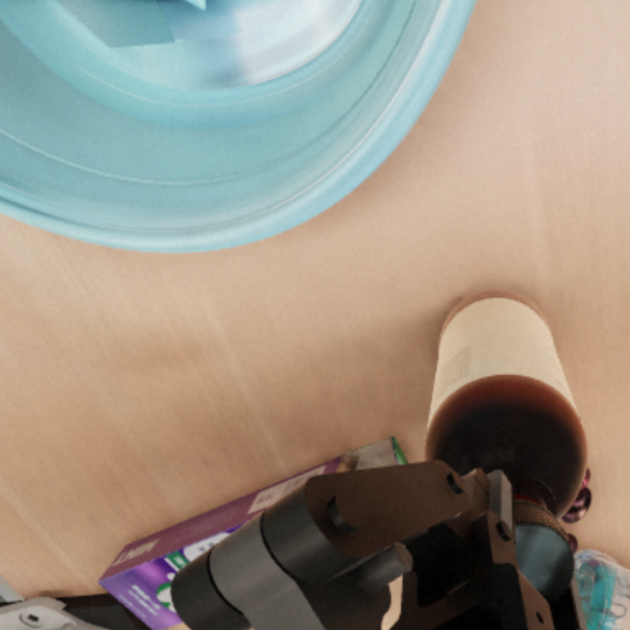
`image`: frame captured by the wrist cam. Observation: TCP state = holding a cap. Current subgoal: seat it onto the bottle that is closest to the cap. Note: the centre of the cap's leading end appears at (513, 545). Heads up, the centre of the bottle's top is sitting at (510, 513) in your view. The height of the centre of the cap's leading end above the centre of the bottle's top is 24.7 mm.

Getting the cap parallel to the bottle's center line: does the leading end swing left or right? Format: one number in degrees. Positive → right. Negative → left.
+7

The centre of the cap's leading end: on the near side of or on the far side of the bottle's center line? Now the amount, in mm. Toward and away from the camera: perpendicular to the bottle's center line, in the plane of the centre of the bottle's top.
5.1 mm to the near side

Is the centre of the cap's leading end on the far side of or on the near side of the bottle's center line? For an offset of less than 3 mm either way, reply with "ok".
near side

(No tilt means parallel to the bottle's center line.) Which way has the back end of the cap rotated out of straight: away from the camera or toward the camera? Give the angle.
Toward the camera, 13°

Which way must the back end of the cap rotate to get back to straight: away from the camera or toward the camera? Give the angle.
Away from the camera, 13°

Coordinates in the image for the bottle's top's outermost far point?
(513, 549)

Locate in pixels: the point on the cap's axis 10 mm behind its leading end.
(519, 560)

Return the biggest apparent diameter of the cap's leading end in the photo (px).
100

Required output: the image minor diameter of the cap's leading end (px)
89

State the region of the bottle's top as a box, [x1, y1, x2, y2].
[465, 473, 556, 549]

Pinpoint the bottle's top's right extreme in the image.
(556, 509)

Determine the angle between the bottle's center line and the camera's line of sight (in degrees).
35

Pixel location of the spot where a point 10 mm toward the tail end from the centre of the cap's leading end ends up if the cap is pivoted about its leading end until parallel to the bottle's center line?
(515, 567)

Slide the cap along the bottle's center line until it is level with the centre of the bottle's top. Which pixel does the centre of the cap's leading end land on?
(510, 501)

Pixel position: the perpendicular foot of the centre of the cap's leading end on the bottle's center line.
(514, 558)
